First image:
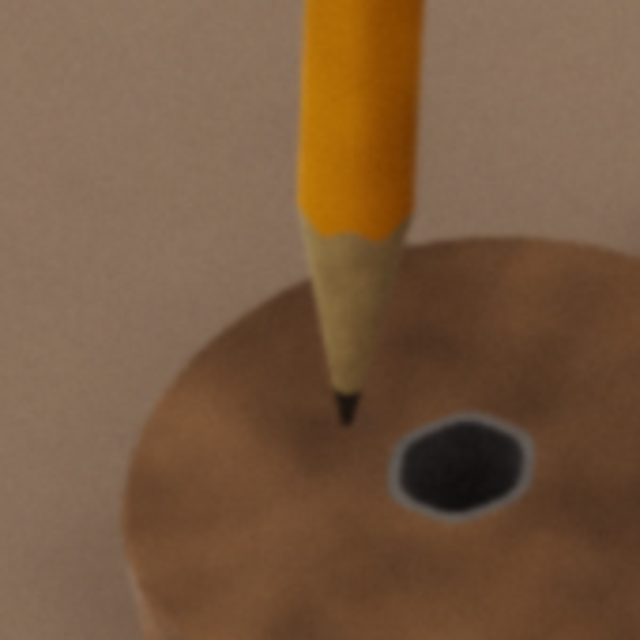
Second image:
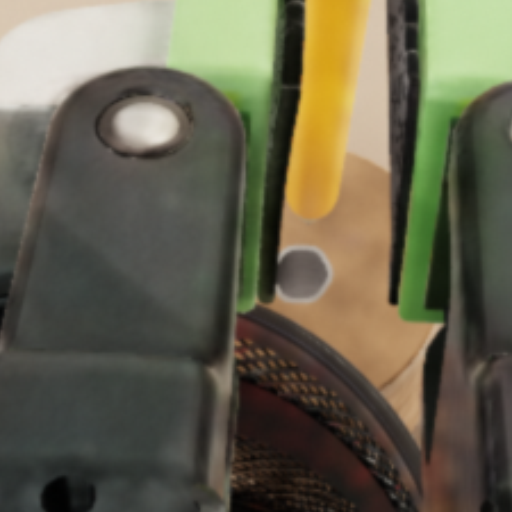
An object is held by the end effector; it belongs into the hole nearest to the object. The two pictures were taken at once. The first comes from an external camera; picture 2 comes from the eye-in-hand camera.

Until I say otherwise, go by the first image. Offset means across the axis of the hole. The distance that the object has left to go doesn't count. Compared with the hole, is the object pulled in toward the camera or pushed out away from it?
Pushed out
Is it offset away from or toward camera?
Away
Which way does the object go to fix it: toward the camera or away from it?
Toward the camera, 2 mm.
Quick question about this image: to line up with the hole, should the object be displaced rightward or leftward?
It should be displaced rightward.
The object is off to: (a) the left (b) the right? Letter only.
a
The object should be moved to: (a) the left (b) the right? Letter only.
b
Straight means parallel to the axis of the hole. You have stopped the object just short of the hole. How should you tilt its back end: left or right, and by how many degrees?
Left, 9.7°
